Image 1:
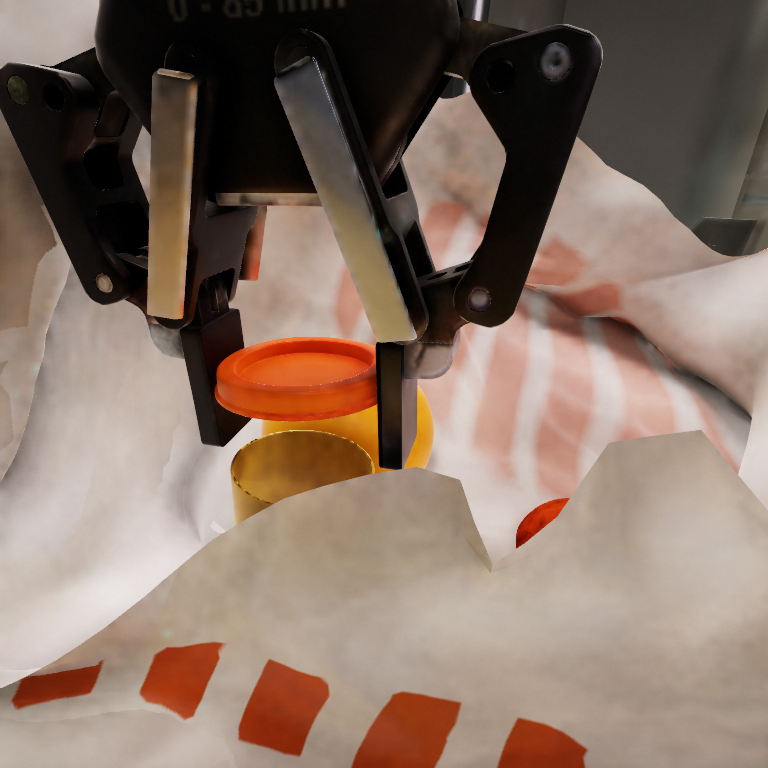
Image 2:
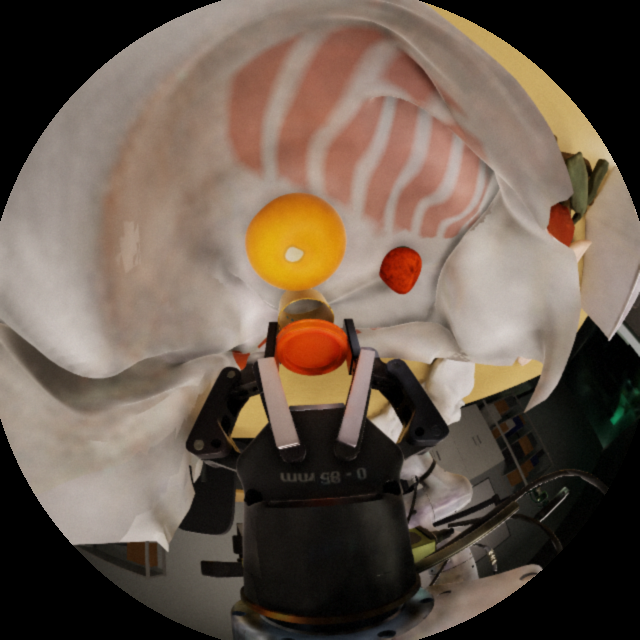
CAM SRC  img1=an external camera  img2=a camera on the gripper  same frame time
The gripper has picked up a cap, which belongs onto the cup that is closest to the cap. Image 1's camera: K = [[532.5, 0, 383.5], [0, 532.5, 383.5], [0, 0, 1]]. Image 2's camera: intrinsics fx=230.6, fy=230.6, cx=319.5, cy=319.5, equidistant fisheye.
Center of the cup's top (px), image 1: (304, 464)
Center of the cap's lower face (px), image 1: (306, 385)
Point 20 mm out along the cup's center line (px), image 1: (304, 408)
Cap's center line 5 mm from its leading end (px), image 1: (305, 369)
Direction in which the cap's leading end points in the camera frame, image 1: [0.04, 0.93, 0.36]
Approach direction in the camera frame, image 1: [-0.07, 0.91, 0.41]
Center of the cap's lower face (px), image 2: (312, 346)
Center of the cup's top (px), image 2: (306, 321)
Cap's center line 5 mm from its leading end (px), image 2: (312, 351)
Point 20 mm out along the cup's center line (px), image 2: (309, 338)
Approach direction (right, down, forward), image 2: [-0.16, -0.62, 0.77]
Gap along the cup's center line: 28.1 mm
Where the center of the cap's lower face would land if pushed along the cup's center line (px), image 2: (307, 321)
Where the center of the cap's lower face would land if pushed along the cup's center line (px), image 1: (305, 465)

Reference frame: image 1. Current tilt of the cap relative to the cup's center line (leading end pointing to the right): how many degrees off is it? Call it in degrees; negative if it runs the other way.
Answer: 6

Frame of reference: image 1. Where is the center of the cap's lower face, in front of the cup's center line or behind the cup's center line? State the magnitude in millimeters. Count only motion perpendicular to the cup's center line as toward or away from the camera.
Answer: 0.8 mm in front

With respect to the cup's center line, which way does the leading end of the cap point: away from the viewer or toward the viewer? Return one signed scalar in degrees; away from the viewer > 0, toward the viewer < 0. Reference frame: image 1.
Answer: -4
